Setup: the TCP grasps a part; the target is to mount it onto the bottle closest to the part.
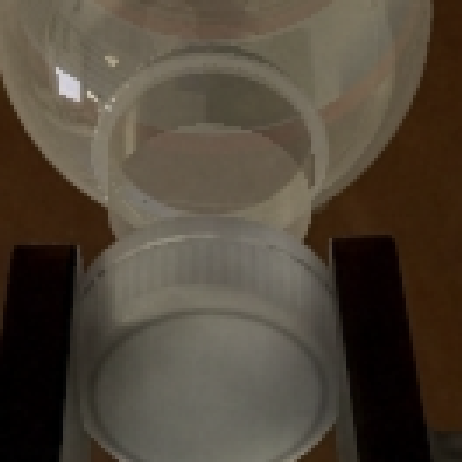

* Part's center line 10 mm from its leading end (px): (208, 384)
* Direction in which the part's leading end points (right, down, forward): [-0.02, -0.60, 0.80]
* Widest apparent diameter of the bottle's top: 206 px
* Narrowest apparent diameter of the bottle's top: 165 px
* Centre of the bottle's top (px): (210, 208)

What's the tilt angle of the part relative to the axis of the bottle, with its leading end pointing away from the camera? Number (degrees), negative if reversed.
-3
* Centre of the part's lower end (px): (208, 317)
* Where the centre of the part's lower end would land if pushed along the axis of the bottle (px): (209, 180)
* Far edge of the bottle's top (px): (209, 289)

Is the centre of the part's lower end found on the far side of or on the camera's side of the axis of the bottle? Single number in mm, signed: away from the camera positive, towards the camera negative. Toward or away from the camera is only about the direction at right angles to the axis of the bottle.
-4.0
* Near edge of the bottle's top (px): (211, 122)
